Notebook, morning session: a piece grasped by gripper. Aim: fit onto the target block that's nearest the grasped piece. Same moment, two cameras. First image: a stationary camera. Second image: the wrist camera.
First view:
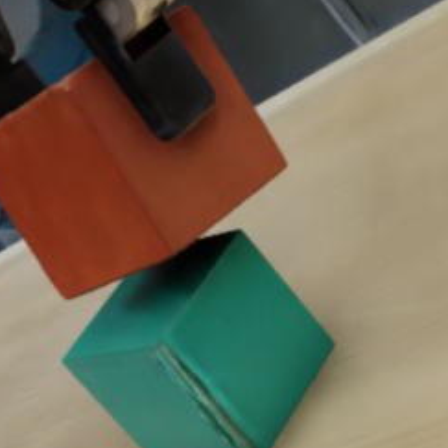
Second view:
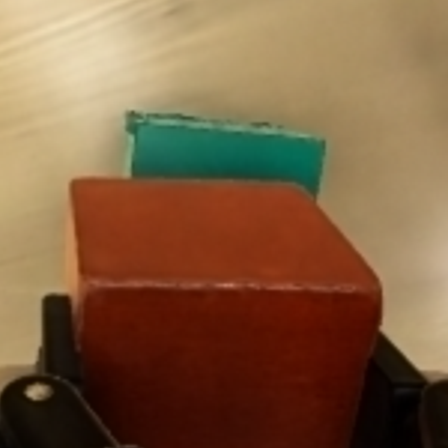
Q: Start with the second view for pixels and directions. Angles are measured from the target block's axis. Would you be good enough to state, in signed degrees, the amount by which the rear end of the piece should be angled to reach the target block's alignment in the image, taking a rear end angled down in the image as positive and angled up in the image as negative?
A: -14°
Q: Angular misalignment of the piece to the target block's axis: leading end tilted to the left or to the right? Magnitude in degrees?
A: 4 degrees left
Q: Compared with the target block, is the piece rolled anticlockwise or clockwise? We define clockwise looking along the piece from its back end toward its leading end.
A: Anticlockwise
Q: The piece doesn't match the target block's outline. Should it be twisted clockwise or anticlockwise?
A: clockwise
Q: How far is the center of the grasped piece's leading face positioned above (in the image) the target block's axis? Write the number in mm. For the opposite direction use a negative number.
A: -12
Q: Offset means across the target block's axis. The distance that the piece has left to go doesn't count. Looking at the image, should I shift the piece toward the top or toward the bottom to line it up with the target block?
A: Shift it toward the top of the image.
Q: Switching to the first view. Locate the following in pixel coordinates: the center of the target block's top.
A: [149, 295]
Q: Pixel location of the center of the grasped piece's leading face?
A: [176, 235]
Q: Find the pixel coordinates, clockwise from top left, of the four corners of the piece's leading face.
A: [64, 304], [177, 217], [291, 165], [174, 257]
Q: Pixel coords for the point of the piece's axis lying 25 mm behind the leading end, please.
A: [126, 156]
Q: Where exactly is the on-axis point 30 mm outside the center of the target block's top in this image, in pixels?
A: [78, 214]
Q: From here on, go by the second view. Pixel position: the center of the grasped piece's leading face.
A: [172, 279]
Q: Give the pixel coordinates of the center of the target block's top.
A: [215, 223]
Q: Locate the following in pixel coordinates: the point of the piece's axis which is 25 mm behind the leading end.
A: [192, 336]
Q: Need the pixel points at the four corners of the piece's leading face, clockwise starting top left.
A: [68, 175], [299, 180], [266, 371], [59, 367]
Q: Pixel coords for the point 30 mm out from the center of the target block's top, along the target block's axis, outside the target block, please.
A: [237, 247]
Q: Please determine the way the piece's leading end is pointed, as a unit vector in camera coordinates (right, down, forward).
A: [0.00, -0.42, 0.91]
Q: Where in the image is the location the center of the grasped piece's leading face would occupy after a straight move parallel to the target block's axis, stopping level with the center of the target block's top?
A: [169, 271]
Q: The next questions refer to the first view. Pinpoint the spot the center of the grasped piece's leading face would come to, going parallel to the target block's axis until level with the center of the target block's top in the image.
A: [194, 257]
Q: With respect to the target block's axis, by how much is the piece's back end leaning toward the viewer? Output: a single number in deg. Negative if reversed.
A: -12
